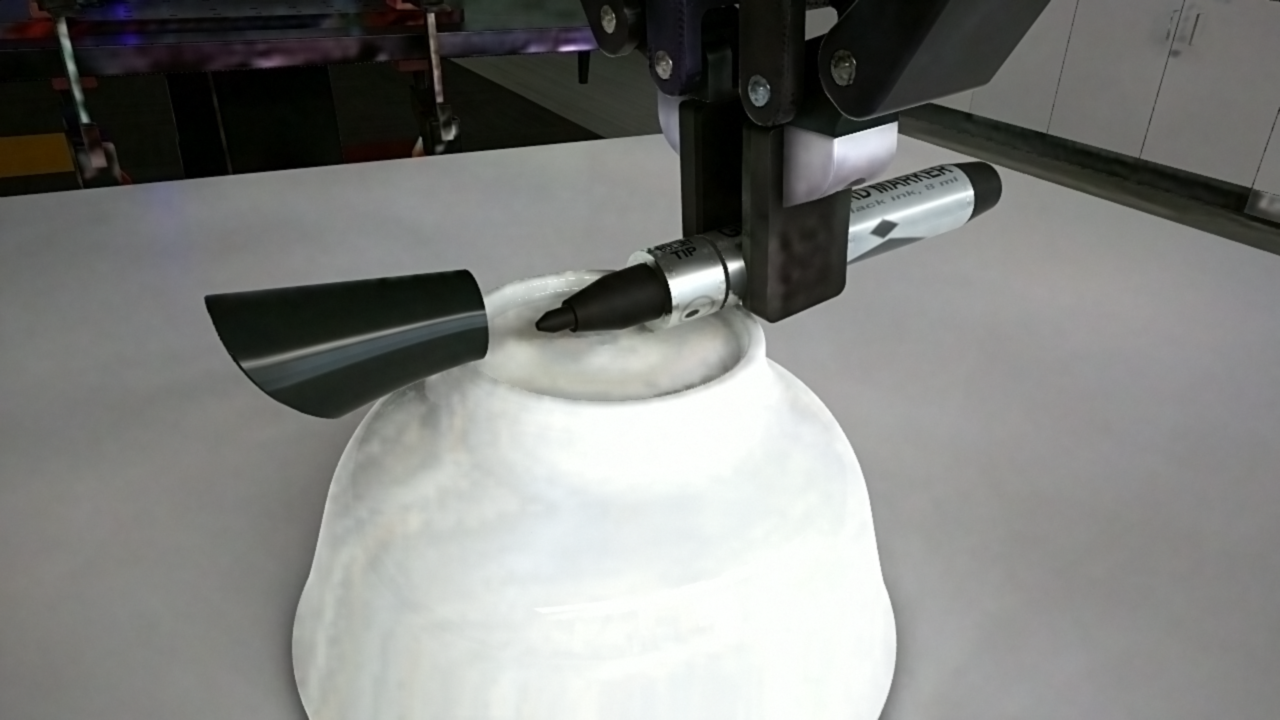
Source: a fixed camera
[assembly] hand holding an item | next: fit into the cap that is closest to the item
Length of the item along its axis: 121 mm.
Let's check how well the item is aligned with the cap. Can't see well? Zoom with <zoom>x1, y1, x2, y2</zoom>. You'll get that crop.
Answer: <zoom>380, 170, 700, 490</zoom>
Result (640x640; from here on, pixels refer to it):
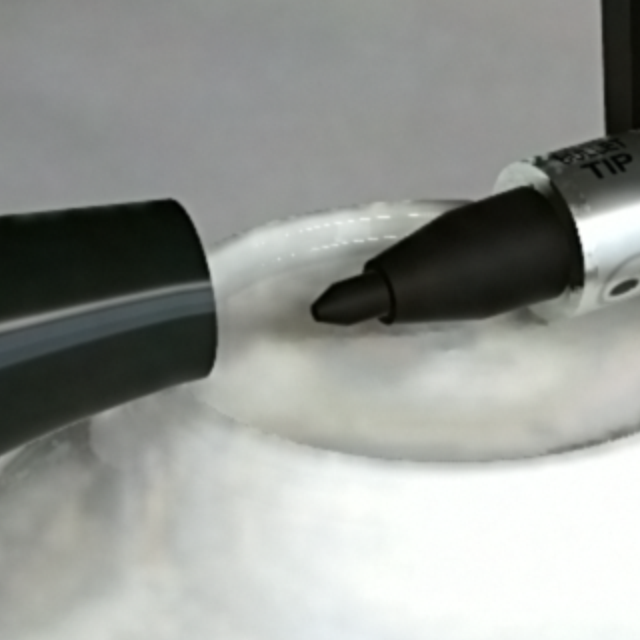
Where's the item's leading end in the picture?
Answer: x=311, y=314
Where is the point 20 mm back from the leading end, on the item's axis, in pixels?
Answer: x=502, y=253
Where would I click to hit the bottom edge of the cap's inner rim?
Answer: x=200, y=367
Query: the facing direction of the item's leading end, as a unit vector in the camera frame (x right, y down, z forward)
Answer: [-0.83, 0.30, -0.48]
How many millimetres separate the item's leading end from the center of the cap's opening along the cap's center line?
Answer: 10.6 mm
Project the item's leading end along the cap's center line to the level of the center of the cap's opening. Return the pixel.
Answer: x=195, y=336
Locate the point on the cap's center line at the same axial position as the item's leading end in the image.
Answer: x=300, y=268
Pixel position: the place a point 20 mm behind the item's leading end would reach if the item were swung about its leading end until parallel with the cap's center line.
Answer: x=512, y=275
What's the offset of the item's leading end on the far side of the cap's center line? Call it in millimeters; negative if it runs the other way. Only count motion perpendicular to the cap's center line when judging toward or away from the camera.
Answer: -0.5
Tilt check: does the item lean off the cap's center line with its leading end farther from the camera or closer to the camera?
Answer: closer
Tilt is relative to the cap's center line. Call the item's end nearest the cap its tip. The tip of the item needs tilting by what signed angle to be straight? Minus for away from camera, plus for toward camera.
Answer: -3°
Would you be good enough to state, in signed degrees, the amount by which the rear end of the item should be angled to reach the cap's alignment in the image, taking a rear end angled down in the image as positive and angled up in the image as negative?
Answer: +6°
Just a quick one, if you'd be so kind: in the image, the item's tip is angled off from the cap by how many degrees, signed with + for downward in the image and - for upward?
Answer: +6°
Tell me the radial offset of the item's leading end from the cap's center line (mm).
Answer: 4.1
